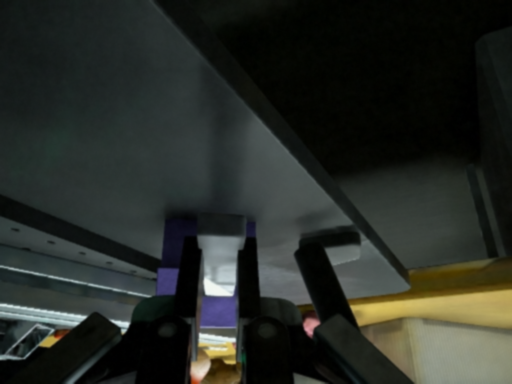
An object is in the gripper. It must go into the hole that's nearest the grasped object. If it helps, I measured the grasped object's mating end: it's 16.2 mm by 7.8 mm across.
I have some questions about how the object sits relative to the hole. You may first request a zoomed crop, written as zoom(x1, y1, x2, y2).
zoom(170, 250, 270, 350)
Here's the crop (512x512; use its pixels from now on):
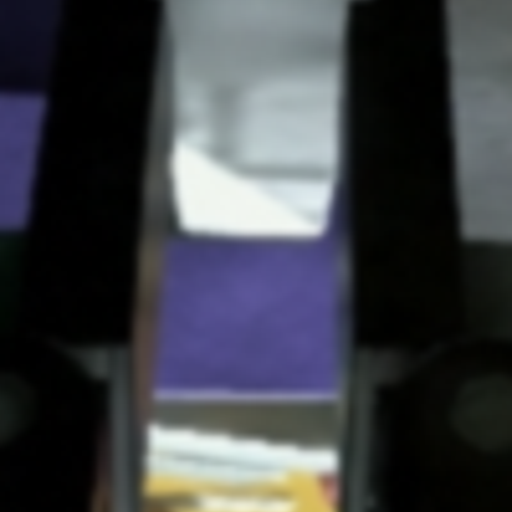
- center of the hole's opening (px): (234, 195)
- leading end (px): (255, 200)
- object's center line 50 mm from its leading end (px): (261, 112)
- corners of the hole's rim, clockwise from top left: (159, 154), (311, 157), (308, 237), (155, 234)
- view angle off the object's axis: 9 degrees
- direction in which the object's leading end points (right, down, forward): [-0.09, 0.37, 0.92]
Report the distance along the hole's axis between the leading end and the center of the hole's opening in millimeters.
Can't tell exactly from nearly end-on: roughly 0 to 12 mm. A look from the side would settle it.
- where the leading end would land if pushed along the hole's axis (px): (255, 200)
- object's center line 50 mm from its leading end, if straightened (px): (266, 192)
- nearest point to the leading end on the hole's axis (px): (234, 195)
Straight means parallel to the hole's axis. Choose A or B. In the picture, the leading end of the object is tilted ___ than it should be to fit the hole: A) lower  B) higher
A
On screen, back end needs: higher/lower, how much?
Lower, 8°
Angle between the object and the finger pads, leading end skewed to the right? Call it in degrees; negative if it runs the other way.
-1
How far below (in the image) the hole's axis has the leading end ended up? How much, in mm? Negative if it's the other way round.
1
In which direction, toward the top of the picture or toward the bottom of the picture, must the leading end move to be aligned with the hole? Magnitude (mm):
up, 1 mm
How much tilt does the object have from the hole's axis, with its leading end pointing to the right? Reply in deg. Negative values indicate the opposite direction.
1
